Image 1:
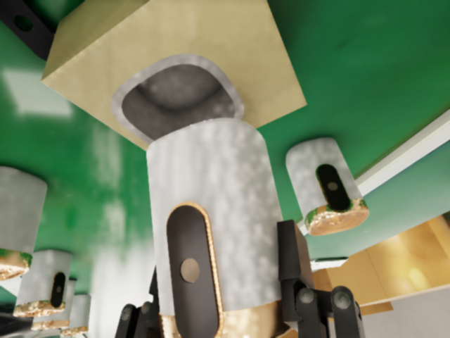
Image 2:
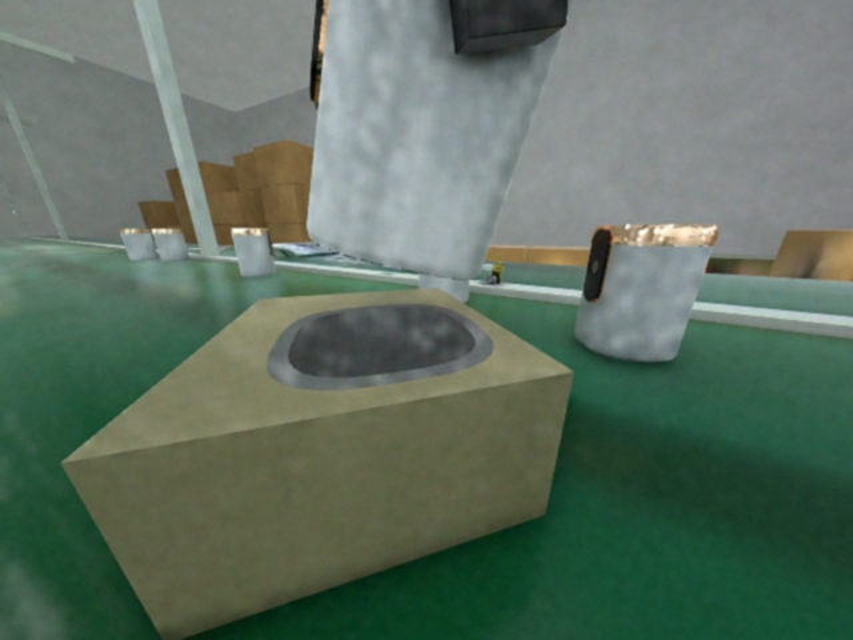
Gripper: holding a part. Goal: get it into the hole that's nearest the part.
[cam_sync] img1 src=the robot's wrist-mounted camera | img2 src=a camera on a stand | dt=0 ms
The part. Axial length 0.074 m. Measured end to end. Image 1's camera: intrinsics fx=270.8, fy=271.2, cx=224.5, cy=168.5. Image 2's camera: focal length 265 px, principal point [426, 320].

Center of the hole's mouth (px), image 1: [181, 112]
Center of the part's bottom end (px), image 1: [207, 145]
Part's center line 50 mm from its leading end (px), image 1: [226, 258]
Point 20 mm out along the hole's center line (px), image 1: [184, 143]
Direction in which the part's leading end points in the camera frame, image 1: [-0.16, -0.94, 0.29]
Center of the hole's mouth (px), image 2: [383, 331]
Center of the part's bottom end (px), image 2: [393, 252]
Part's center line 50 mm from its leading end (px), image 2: [438, 48]
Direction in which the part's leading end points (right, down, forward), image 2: [-0.26, 0.90, 0.35]
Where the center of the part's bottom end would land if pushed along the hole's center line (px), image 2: [396, 320]
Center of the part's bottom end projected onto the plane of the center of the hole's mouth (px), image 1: [202, 110]

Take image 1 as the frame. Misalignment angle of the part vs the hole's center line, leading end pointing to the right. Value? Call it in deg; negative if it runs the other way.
-1

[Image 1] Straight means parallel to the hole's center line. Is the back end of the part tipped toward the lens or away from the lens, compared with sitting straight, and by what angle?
Away from the lens, 15°
